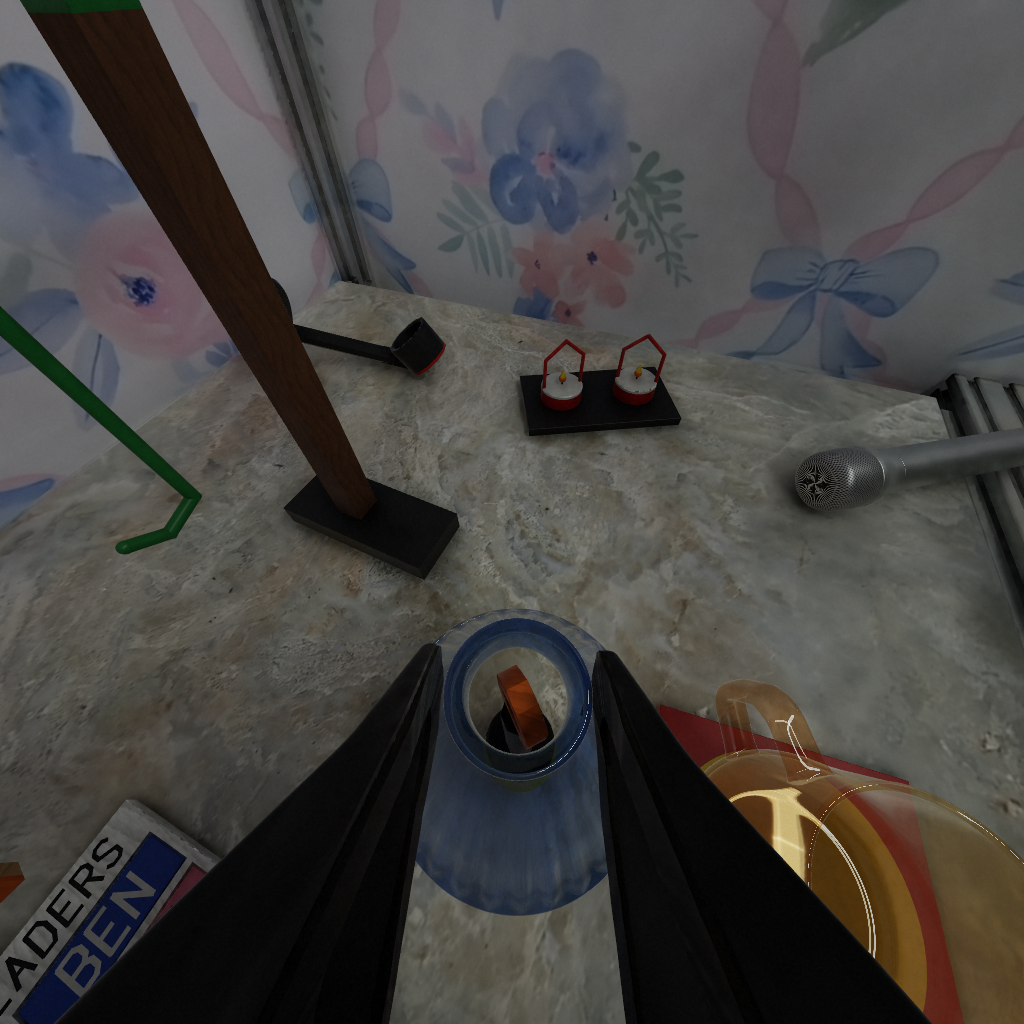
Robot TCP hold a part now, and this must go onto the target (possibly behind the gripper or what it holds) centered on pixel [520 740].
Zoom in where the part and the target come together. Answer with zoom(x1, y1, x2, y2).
zoom(340, 534, 830, 1024)
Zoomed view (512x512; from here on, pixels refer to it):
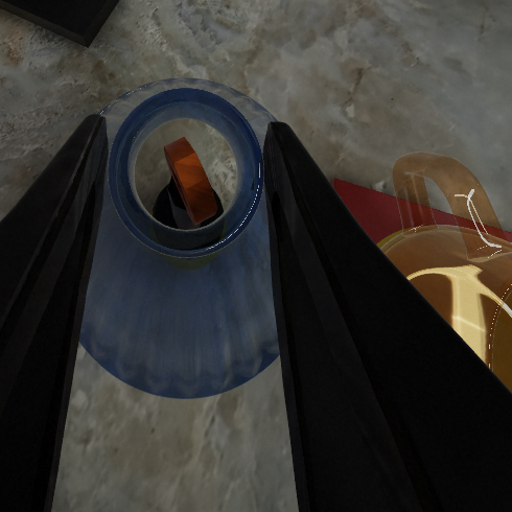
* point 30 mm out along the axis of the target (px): (188, 205)
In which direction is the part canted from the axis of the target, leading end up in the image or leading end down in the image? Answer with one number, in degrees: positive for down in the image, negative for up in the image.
-1
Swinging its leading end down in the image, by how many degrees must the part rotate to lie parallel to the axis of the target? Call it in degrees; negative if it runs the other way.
1
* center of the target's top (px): (188, 215)
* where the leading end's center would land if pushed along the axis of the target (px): (184, 215)
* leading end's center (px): (184, 208)
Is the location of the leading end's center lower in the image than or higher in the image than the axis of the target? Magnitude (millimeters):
0 mm
